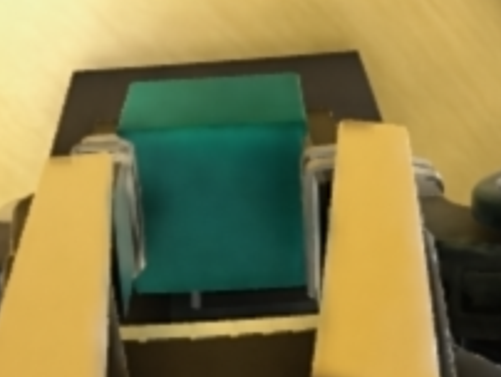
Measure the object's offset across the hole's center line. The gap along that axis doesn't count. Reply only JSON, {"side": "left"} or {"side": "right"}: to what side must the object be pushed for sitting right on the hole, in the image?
{"side": "right"}
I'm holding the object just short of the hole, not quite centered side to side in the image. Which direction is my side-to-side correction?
Rightward.
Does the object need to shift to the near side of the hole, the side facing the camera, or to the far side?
far
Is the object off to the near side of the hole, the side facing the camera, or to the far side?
near
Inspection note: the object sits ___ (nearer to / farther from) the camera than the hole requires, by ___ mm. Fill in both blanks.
Nearer to, 2 mm
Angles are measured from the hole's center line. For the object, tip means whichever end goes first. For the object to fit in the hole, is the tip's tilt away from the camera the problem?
No
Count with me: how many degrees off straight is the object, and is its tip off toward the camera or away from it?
7 degrees, toward the camera.
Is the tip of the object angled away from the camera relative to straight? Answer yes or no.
no
